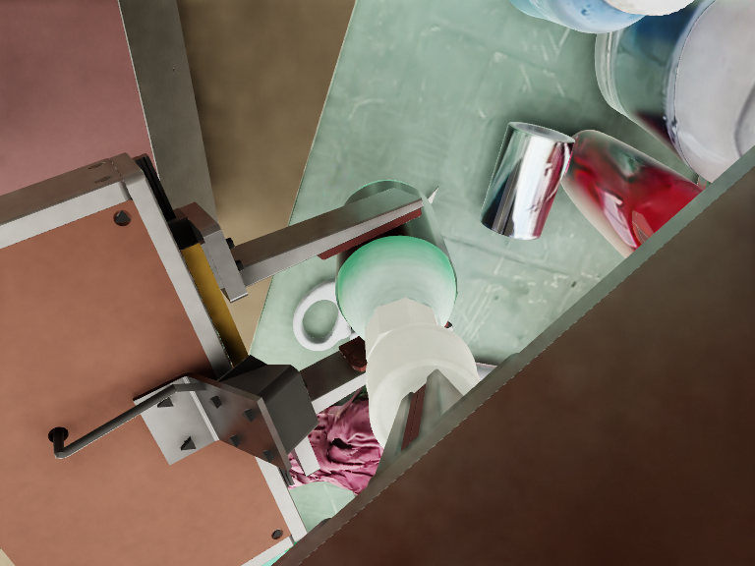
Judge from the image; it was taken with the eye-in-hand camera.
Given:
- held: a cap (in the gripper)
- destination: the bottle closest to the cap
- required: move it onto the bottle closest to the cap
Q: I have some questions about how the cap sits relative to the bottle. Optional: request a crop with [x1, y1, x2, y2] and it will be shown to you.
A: [330, 230, 520, 420]
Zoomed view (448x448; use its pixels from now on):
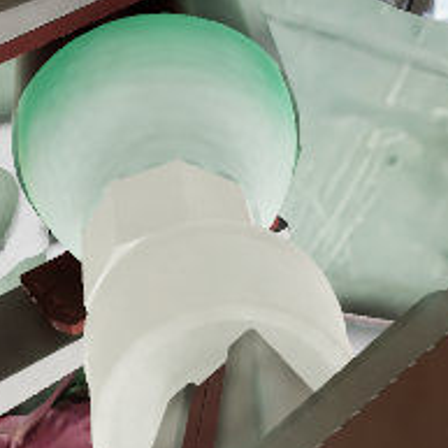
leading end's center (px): (212, 338)
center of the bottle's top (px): (182, 306)
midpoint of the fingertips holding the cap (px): (284, 446)
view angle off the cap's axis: 23 degrees
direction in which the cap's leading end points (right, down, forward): [-0.02, -0.24, 0.97]
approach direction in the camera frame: [-0.04, -0.46, 0.89]
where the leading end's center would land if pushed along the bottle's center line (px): (199, 267)
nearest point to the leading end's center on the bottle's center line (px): (193, 379)
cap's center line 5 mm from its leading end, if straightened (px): (216, 363)
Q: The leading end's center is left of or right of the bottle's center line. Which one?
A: right
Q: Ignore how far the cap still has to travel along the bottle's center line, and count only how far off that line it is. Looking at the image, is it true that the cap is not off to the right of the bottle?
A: No
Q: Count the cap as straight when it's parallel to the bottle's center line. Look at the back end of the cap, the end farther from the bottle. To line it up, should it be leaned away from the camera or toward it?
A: Away
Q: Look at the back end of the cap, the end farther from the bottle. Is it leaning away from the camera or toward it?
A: Toward it
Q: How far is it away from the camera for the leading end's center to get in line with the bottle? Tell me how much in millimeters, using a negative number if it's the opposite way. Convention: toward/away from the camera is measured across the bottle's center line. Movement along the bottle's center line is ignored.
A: 6
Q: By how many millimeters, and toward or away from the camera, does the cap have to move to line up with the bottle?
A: 6 mm away from the camera.
